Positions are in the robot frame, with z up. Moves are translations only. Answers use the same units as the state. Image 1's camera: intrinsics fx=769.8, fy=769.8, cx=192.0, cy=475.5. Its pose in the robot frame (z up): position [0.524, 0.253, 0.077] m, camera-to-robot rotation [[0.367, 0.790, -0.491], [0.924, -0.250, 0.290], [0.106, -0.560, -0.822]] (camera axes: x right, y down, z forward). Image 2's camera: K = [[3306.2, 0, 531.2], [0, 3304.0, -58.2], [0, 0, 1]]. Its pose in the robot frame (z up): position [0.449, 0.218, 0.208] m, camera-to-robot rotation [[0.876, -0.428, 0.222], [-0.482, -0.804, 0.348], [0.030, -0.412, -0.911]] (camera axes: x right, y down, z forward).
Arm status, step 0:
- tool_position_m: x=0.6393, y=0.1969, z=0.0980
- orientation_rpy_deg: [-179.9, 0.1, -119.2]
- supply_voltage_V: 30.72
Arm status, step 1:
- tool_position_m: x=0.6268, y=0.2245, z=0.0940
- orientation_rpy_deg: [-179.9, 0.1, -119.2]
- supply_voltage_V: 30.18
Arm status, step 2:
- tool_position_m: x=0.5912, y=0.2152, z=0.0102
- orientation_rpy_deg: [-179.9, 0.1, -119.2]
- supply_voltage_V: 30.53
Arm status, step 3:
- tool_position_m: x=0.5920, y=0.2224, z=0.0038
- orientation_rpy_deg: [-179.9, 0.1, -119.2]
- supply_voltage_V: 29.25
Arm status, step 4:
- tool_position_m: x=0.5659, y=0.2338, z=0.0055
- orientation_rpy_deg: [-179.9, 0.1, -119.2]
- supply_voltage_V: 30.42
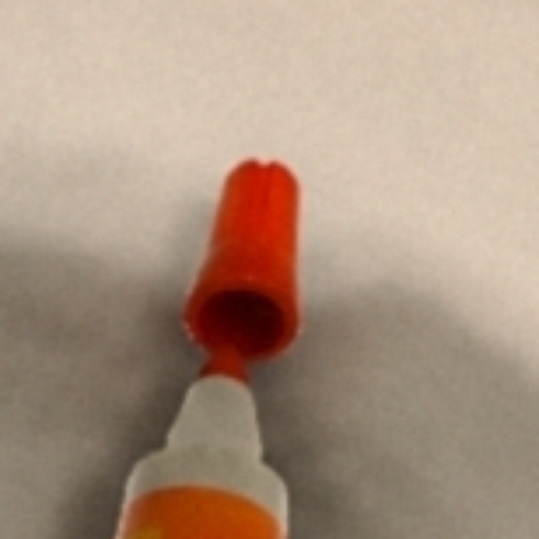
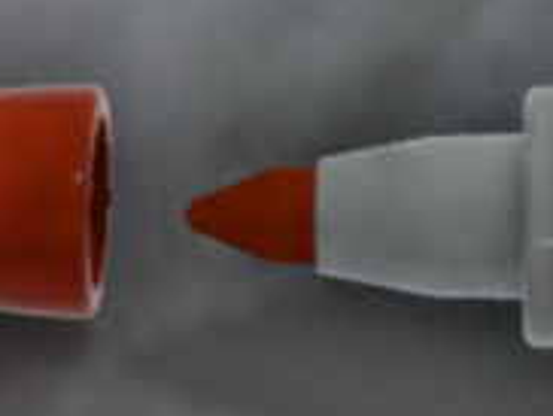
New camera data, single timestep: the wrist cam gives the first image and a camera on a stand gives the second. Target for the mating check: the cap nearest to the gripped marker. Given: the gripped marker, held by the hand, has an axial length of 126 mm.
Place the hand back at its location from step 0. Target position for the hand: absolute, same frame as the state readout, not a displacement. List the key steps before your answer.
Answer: Now at x=0.5659, y=0.2338, z=0.0055
Move by x=0.0734, y=-0.0369, z=0.0925
x: 0.5659 + 0.0734 = 0.6393
y: 0.2338 - 0.0369 = 0.1969
z: 0.0055 + 0.0925 = 0.0980
Answer: x=0.6393, y=0.1969, z=0.0980
